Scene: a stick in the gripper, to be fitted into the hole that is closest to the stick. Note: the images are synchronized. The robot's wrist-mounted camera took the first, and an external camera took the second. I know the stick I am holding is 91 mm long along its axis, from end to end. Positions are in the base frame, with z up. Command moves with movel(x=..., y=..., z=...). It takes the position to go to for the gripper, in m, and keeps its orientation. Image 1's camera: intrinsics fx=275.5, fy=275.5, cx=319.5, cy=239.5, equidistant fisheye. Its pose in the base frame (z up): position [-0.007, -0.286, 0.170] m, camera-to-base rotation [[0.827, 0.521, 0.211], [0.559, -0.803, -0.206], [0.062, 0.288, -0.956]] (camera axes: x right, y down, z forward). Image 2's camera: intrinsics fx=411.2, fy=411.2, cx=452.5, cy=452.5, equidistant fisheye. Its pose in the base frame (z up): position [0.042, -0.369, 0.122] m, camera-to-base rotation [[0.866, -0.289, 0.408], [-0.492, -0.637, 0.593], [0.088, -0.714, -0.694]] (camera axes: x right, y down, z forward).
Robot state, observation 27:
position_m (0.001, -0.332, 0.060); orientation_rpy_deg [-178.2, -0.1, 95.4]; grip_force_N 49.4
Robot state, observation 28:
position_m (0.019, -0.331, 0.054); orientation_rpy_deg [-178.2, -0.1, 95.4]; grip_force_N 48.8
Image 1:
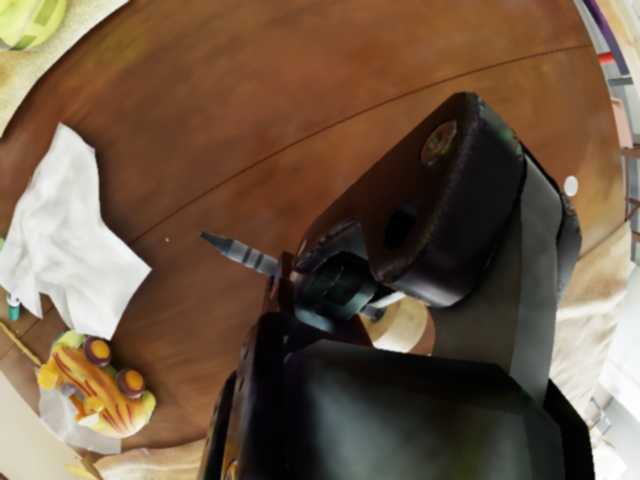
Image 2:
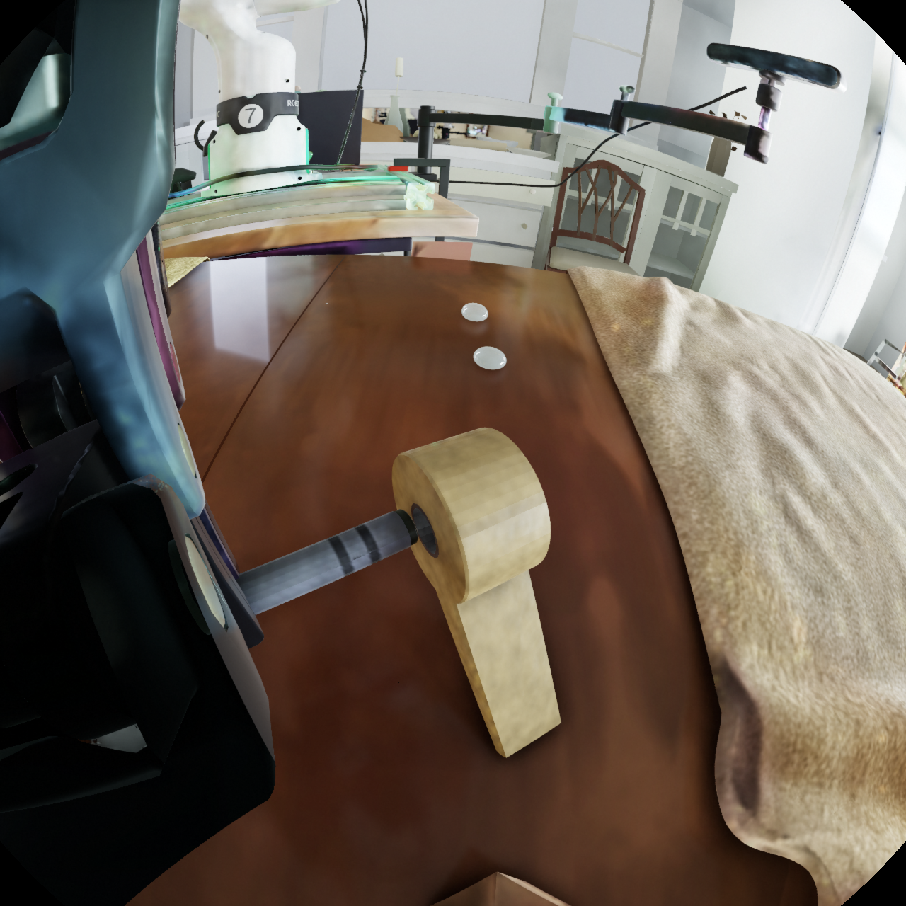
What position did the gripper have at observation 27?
(0.001, -0.332, 0.060)
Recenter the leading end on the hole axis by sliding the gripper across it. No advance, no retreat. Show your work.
Now at (0.019, -0.331, 0.054)
Move by (0.000, -0.001, -0.003)
x: 0.019 + 0.000 = 0.019
y: -0.331 - 0.001 = -0.332
z: 0.054 - 0.003 = 0.051
=> movel(x=0.019, y=-0.332, z=0.051)
